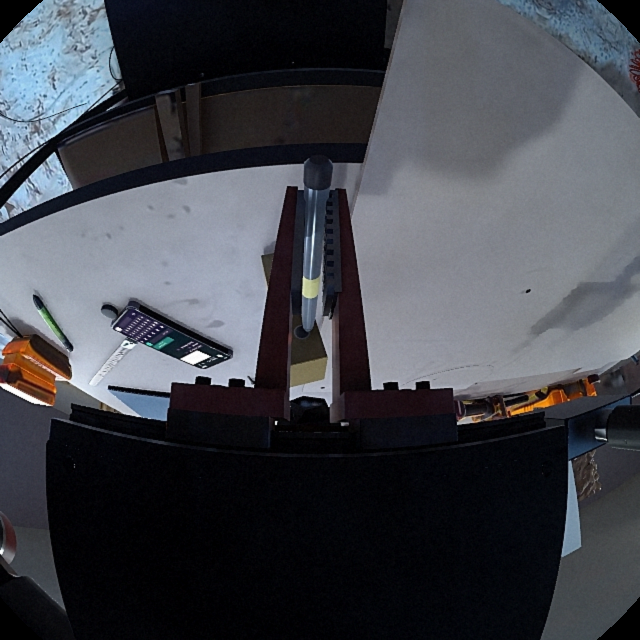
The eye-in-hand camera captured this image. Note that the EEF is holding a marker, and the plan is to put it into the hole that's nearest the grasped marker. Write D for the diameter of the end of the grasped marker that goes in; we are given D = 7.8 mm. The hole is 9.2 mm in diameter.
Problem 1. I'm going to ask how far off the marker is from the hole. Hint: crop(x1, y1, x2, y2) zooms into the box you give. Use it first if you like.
crop(270, 280, 370, 380)
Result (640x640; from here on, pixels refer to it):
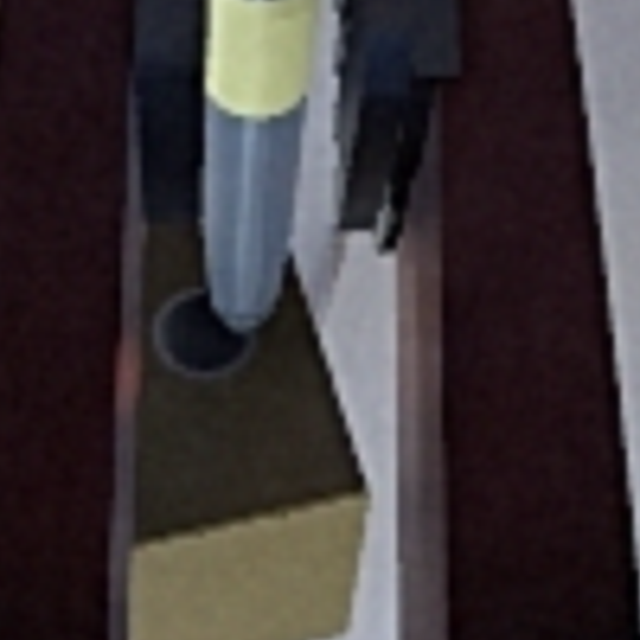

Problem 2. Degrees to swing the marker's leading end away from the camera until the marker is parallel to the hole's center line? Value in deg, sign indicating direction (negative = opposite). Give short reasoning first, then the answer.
Leading end at (241, 326)
50 mm back along its center line: (256, 79)
If it were straight, that would be at (248, 19)
The difference has a component of 57.1 px nearer to the camera
At about 9.47 px/mm, that's 57.1 / 9.47 = 6.0 mm
Its rear end leans asin(6.0 / 50) = 7° that way, so its leading end points further from the camera
=> -7

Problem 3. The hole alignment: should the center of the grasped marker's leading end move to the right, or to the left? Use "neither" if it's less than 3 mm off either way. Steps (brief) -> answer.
Leading end at (241, 326), hole at (205, 332)
Gap along the axis ≈ 1.3 mm
Pushed straight in, it lands at (241, 332)
Its miss has a component of 36.4 px to the right
Scale that way ≈ 9.47 px/mm
Offset = 36.4 / 9.47 = 3.8 mm
=> Left
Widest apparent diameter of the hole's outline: 89 px
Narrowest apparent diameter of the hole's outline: 76 px
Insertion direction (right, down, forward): [-0.05, 0.54, 0.84]
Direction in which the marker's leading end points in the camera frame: [-0.06, 0.43, 0.90]
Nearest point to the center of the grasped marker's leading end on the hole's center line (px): (205, 326)
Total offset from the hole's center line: 3.8 mm
